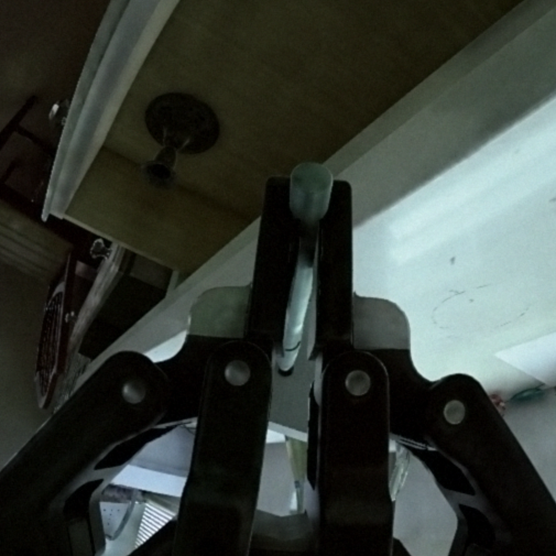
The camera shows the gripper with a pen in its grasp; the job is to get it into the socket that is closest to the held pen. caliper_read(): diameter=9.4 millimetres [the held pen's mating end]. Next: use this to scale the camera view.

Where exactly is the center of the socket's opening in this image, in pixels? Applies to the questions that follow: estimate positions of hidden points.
[285, 368]

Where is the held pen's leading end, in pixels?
[284, 365]

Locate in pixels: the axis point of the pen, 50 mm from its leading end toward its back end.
[288, 340]

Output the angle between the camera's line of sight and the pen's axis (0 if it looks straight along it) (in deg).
13°

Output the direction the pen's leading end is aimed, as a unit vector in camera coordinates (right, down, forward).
[0.00, 0.53, 0.85]

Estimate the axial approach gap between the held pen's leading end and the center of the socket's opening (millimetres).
15.5 mm

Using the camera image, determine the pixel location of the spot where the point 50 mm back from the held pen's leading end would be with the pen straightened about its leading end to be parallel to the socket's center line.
[290, 332]

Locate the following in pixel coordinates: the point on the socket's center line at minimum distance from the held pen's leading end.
[286, 360]

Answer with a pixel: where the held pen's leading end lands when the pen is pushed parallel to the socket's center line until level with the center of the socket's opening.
[283, 372]

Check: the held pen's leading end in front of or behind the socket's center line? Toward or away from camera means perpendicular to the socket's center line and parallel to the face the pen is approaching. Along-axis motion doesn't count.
In front

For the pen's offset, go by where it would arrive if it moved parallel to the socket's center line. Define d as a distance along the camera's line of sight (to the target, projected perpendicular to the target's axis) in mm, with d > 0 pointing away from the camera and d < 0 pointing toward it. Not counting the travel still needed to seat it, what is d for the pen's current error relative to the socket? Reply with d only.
-2.9

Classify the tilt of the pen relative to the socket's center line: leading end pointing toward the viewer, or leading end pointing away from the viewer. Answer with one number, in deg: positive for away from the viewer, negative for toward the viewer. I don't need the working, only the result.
4

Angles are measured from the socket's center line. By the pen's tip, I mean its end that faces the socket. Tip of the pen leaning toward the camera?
No

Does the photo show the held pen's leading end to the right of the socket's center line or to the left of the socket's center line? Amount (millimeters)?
Left, 0.6 mm
